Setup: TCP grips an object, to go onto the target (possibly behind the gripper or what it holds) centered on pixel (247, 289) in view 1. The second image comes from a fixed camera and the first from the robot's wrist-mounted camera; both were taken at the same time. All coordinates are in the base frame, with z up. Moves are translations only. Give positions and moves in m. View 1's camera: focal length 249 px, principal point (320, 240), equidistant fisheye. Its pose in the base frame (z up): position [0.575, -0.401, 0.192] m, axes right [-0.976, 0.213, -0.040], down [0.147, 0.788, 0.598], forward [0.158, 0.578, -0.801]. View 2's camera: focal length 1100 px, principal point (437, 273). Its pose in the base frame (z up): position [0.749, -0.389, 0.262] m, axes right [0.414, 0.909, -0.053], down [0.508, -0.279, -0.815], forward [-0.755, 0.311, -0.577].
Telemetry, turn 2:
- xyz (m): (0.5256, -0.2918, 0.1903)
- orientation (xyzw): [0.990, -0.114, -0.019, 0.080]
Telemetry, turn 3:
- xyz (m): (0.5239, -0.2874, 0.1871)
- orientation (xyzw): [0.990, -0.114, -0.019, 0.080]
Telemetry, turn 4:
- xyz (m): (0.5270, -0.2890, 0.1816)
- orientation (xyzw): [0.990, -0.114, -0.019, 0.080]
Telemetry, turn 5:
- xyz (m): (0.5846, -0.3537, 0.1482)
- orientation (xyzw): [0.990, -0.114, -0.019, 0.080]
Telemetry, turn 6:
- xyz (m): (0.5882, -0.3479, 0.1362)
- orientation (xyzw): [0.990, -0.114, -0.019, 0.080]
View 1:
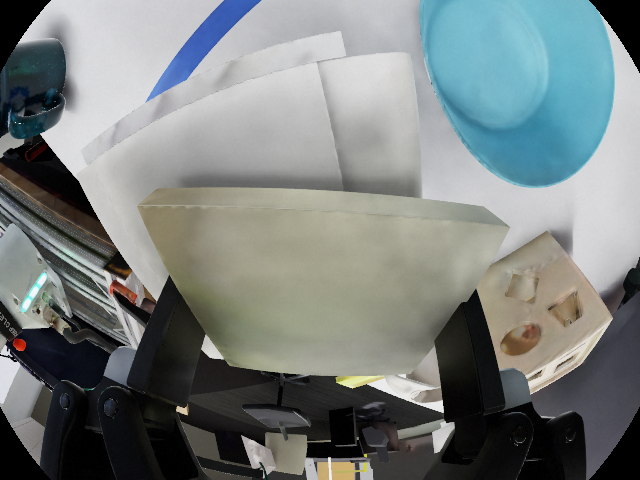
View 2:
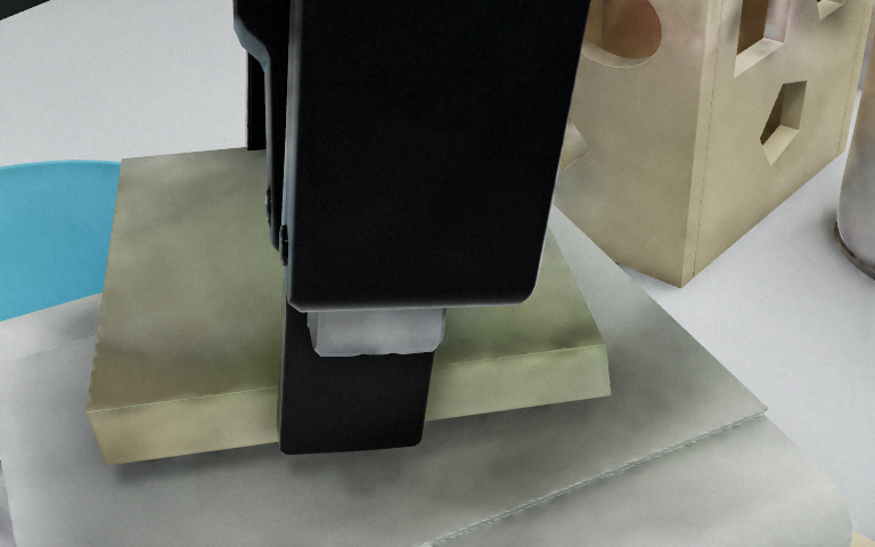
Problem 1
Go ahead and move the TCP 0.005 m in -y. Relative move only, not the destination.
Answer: (0.0000, -0.0050, 0.0000)
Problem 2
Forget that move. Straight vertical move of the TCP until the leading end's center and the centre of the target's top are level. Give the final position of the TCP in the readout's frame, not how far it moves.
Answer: (0.5882, -0.3479, 0.1325)
